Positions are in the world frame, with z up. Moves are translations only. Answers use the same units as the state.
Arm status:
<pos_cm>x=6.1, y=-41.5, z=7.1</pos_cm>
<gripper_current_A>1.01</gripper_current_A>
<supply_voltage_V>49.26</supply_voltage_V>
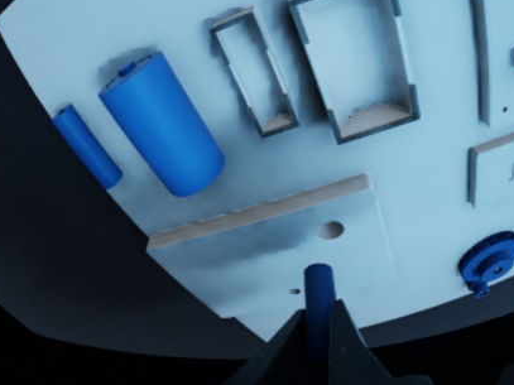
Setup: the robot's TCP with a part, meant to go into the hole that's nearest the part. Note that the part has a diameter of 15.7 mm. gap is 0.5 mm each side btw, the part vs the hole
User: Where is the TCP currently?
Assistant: x=6.1, y=-41.5, z=7.1
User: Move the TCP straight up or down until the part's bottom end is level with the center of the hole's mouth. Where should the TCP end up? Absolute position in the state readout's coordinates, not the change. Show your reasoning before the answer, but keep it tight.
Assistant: Now at x=6.1, y=-41.5, z=7.1
Move by x=0.0, y=0.0, z=-2.6
x: 6.1 + 0.0 = 6.1
y: -41.5 + 0.0 = -41.5
z: 7.1 - 2.6 = 4.5
Answer: x=6.1, y=-41.5, z=4.5
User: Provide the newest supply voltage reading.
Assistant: 49.26 V
